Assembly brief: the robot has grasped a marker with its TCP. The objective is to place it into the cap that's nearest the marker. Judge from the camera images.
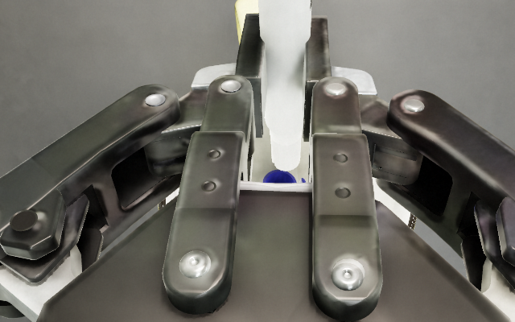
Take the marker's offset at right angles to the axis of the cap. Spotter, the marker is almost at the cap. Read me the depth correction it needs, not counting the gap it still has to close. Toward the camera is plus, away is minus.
+1.9 mm
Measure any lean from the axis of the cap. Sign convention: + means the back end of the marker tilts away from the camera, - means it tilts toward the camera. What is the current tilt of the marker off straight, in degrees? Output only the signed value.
-3
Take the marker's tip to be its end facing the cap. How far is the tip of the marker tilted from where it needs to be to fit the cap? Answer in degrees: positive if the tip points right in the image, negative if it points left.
+8°
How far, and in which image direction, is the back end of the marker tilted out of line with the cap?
8° to the left
